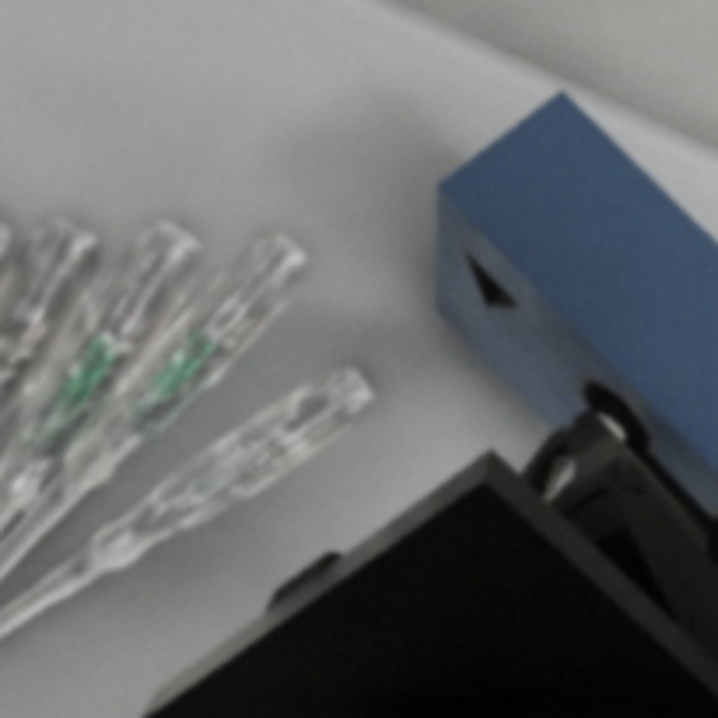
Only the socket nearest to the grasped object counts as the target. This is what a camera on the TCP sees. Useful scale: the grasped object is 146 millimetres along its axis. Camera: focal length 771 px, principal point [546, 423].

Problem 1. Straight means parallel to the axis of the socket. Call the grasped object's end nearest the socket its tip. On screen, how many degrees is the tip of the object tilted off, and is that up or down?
11.9°, up
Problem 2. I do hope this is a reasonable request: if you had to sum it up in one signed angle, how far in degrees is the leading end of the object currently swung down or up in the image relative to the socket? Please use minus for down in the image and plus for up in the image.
+11.9°
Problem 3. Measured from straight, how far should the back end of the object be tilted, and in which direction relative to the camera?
10.1°, away from the camera
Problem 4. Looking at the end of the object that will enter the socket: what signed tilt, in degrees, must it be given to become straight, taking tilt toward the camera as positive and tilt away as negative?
10.1°
